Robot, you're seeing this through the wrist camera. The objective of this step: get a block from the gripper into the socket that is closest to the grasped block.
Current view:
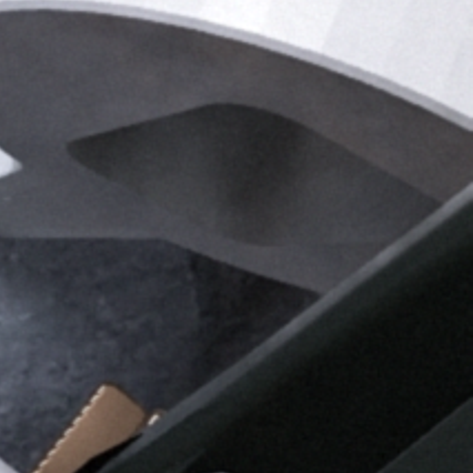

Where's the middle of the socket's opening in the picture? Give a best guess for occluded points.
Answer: x=243, y=185
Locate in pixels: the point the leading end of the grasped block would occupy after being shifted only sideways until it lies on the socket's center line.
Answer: x=151, y=413
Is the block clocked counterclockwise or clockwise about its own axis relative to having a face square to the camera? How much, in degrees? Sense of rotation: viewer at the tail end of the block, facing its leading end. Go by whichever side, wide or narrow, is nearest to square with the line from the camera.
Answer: 28 degrees clockwise
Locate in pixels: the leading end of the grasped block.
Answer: x=154, y=408
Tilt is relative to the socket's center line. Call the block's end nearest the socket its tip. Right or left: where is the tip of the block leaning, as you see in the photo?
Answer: right
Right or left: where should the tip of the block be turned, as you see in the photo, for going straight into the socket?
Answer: left
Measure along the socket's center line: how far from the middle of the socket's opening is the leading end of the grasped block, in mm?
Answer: 26.0 mm
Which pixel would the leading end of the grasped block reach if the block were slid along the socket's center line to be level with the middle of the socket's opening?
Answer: x=250, y=170
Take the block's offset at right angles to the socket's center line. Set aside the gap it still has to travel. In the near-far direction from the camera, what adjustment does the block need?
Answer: Move it farther from the camera.
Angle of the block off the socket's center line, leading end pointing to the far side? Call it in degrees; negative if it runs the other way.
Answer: -1
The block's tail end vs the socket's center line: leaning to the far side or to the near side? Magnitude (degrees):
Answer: 1 degree to the far side
